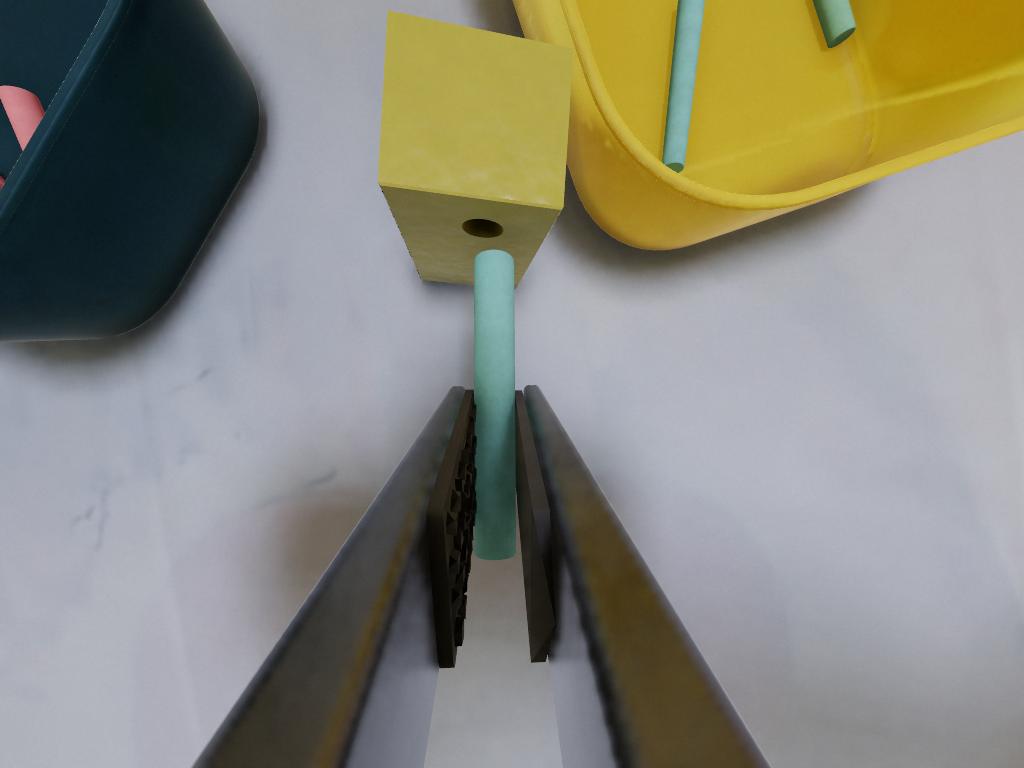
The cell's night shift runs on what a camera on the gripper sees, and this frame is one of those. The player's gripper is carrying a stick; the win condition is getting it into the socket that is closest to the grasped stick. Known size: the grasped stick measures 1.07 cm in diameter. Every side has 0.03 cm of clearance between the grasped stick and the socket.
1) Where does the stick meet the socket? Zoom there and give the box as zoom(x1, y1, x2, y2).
zoom(400, 200, 610, 410)
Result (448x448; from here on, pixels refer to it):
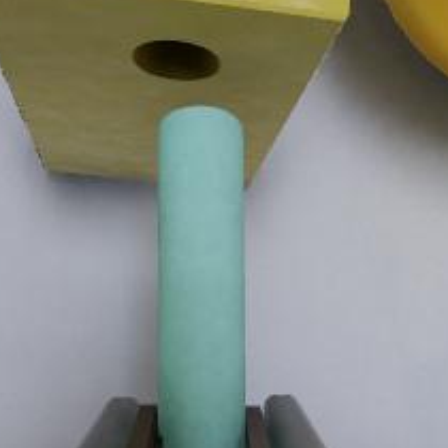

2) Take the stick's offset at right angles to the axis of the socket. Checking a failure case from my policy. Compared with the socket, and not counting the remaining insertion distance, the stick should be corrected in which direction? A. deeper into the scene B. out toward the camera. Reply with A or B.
A

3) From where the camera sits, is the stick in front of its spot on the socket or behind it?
in front

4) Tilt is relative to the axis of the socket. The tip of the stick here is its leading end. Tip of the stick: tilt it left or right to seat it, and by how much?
Right by 3.2°

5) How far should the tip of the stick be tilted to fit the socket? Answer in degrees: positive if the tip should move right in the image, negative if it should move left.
+3.2°

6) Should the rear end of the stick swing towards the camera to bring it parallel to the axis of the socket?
No
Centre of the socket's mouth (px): (176, 61)
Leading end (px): (200, 129)
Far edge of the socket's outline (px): (176, 80)
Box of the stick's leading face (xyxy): [157, 103, 243, 152]
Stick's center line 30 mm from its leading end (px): (201, 359)
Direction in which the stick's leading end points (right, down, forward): [-0.02, -0.98, 0.21]
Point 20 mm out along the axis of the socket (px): (167, 217)

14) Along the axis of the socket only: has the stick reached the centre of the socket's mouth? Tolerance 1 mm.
No
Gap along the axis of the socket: 9.0 mm
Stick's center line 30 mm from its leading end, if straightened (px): (186, 366)
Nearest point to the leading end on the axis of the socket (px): (172, 131)
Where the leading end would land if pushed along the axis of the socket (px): (205, 57)
